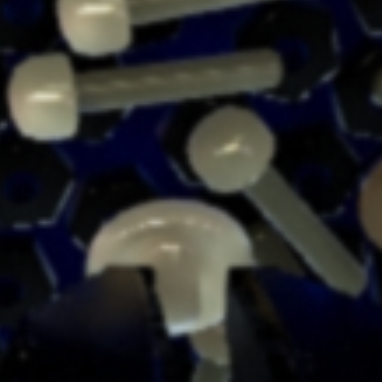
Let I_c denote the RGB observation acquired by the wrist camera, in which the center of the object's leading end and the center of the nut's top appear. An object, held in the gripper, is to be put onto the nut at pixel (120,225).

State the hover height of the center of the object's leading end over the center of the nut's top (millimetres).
15.1

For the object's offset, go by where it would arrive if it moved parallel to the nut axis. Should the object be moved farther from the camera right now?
Yes

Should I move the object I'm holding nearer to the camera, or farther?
I should move it farther.

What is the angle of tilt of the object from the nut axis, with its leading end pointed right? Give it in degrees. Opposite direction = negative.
+6

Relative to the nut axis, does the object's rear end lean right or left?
left

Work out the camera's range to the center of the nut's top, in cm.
12.7 cm

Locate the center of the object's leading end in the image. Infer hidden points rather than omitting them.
[169, 261]

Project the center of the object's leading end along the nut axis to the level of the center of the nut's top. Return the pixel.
[144, 167]

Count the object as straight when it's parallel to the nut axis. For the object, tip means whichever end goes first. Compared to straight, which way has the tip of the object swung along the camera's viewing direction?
Toward the camera

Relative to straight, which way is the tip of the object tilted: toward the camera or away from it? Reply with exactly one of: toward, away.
toward
